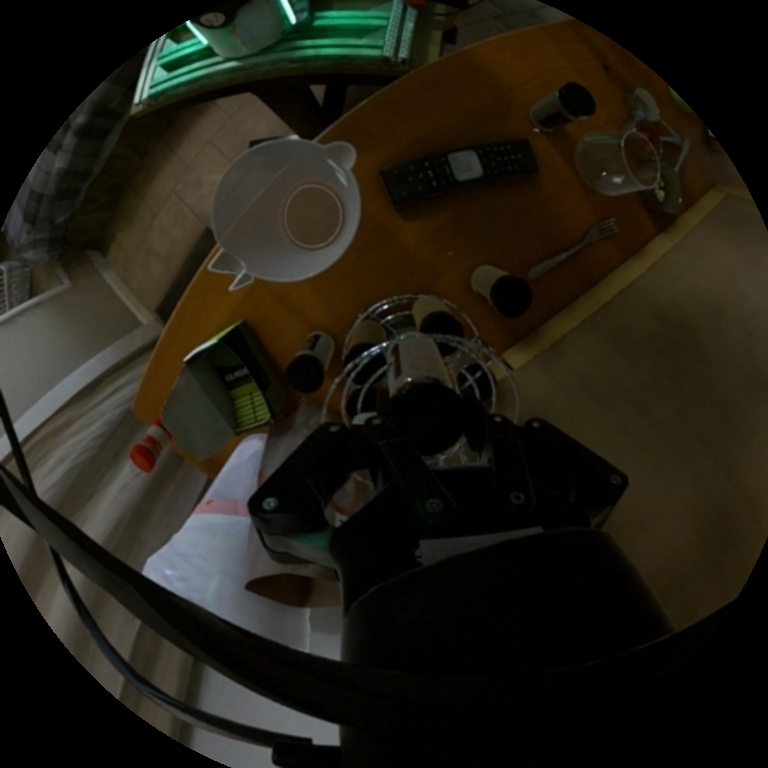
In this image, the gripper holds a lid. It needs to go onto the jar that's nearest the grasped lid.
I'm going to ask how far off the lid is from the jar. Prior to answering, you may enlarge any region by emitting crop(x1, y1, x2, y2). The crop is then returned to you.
crop(360, 340, 490, 470)
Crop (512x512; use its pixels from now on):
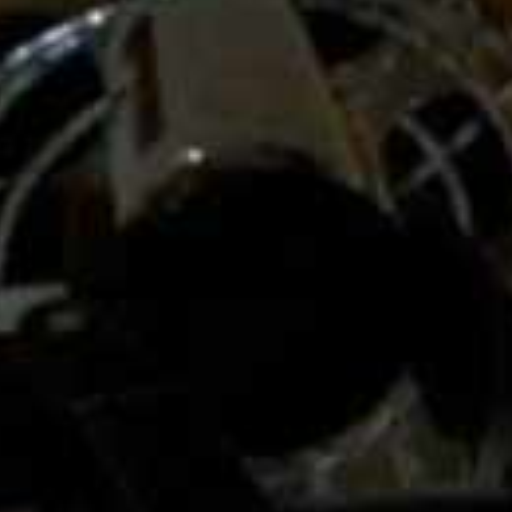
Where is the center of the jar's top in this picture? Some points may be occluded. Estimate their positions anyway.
(248, 257)
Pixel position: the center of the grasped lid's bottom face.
(257, 289)
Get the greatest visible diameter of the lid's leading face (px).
297 px
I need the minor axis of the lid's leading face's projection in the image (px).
270 px
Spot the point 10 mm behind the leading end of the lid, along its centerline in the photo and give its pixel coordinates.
(266, 316)
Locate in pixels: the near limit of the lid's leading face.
(226, 149)
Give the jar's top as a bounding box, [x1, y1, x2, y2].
[114, 141, 378, 358]
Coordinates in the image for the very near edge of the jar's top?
(224, 143)
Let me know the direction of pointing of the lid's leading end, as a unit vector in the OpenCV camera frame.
[0.00, -0.29, 0.96]
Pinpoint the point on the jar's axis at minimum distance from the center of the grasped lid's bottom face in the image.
(254, 287)
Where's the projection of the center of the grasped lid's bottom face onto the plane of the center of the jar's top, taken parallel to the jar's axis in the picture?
(250, 259)
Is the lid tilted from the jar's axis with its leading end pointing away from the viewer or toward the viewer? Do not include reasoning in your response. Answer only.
away
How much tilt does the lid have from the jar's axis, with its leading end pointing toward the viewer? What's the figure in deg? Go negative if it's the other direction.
-14
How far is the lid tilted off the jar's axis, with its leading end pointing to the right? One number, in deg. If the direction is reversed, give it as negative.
-3
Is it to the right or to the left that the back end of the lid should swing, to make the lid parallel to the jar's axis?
left
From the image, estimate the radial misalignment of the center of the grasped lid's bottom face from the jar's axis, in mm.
0.6 mm
